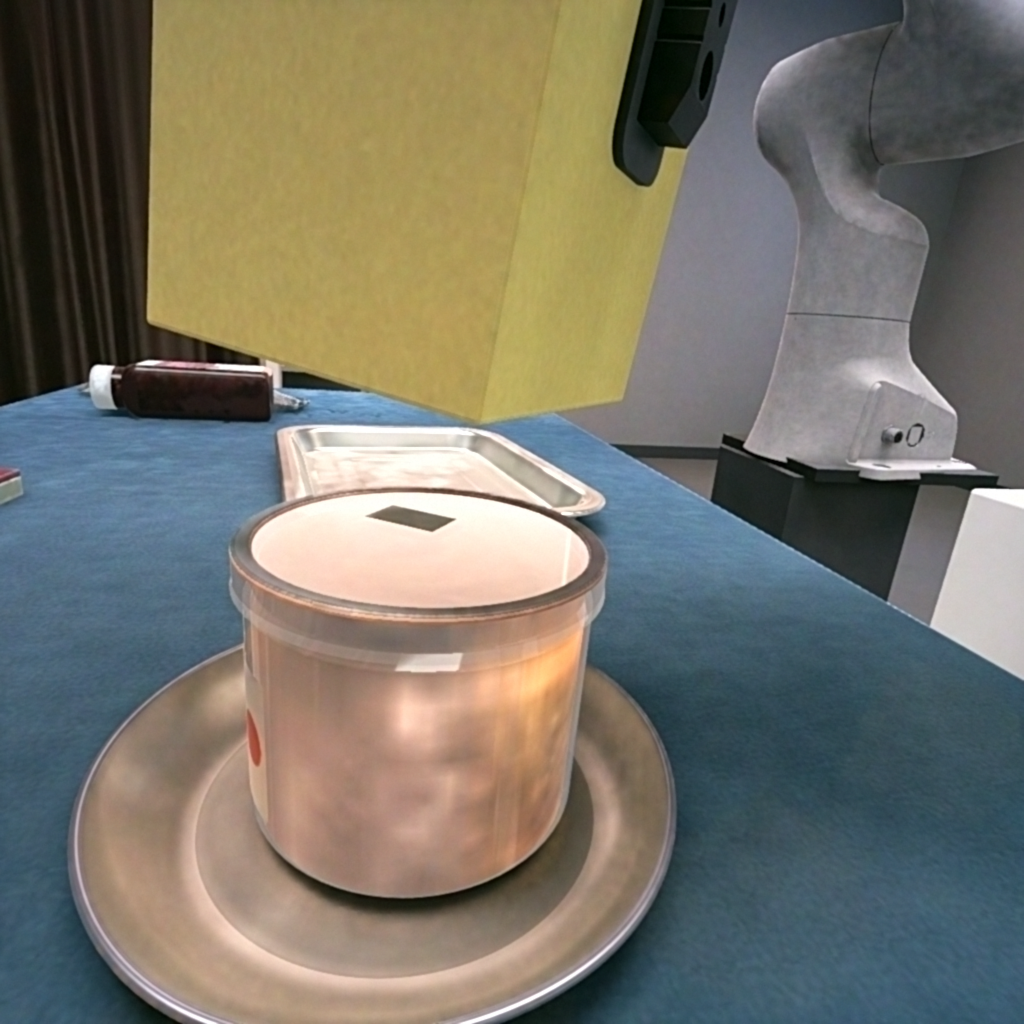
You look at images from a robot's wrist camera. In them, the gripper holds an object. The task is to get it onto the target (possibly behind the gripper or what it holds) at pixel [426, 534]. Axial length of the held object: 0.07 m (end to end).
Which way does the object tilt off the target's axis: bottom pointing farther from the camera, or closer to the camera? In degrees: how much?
2 degrees farther
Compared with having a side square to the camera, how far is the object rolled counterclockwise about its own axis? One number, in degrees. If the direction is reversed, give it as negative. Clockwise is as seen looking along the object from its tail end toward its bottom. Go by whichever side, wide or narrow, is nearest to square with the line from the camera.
-34
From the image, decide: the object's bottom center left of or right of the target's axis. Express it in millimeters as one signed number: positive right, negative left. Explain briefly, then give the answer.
Bottom at (417, 368), target at (426, 534)
Gap along the axis ≈ 37.3 mm
Pushed straight on, it lands at (410, 538)
Its miss has a component of 15.8 px left
Scale that way ≈ 4.47 px/mm
Offset = 15.8 / 4.47 = 3.5 mm
Final answer: -3.5
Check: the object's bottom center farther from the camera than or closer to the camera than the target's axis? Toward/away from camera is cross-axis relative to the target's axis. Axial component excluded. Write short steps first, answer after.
Bottom at (417, 368), target at (426, 534)
Gap along the axis ≈ 37.3 mm
Pushed straight on, it lands at (410, 538)
Its miss has a component of 4.6 px closer to the camera
Scale that way ≈ 1.5 px/mm
Offset = 4.6 / 1.5 = 3.1 mm
Final answer: Closer
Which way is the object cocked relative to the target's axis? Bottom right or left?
Left
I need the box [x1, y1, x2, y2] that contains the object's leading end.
[144, 323, 622, 427]
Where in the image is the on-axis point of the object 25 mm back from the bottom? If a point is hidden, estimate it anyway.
(437, 239)
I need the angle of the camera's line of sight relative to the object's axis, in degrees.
83
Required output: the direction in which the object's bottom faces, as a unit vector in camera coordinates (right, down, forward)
[-0.20, 0.93, 0.32]
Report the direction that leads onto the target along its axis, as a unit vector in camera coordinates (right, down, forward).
[-0.08, 0.95, 0.30]
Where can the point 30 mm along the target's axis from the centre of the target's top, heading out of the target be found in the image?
(432, 403)
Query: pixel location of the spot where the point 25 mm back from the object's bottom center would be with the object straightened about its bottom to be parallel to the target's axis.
(421, 237)
